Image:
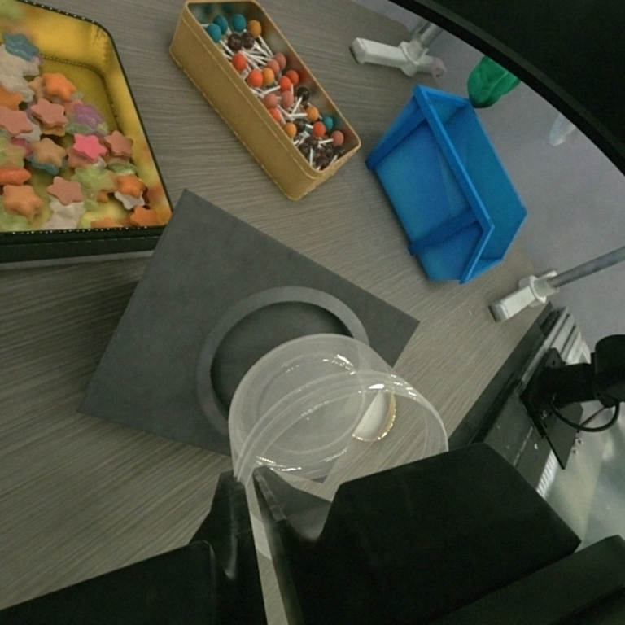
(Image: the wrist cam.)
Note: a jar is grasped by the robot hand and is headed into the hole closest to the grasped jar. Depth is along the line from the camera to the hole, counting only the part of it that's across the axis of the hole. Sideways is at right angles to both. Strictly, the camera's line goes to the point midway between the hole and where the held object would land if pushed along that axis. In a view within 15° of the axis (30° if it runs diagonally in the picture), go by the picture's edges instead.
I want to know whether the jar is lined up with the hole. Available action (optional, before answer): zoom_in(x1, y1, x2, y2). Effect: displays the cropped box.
zoom_in(90, 180, 440, 530)
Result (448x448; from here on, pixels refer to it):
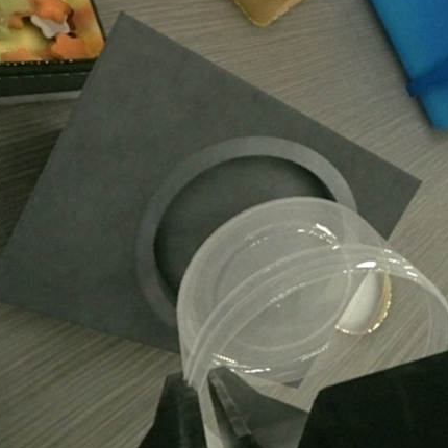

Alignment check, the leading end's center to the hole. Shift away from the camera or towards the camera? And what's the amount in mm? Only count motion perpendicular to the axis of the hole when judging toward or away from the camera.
Towards, 9.2 mm

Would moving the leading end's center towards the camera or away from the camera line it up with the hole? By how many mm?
Towards, 9.2 mm

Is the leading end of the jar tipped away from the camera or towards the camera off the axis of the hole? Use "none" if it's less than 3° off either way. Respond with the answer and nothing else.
Towards

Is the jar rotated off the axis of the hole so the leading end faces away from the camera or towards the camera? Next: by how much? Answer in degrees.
Towards, 4.7°

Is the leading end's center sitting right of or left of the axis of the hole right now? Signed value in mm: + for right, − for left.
4.1

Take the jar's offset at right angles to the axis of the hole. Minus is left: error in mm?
4.1 mm
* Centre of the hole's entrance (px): (253, 249)
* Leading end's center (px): (283, 287)
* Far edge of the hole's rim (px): (288, 320)
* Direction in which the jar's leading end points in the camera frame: [-0.29, -0.34, 0.89]
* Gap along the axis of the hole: 21.8 mm
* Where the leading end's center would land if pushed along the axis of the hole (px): (270, 261)
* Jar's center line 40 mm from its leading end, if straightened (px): (317, 355)
